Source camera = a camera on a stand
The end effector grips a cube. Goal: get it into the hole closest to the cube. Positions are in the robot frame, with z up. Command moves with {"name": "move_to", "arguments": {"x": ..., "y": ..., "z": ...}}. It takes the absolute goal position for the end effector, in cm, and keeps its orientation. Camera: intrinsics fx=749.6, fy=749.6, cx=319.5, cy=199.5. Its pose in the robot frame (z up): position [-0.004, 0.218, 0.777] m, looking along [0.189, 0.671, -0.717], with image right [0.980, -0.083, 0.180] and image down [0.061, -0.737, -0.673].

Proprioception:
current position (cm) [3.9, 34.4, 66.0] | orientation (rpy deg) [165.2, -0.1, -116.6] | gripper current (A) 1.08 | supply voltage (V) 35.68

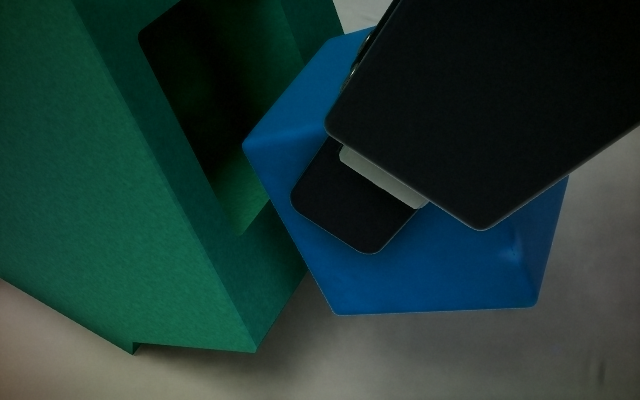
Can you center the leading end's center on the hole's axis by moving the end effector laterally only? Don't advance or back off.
{"name": "move_to", "arguments": {"x": 2.5, "y": 35.0, "z": 68.2}}

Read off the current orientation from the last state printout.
[165.2, -0.1, -116.6]

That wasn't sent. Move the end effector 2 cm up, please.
{"name": "move_to", "arguments": {"x": 3.9, "y": 34.4, "z": 68.0}}
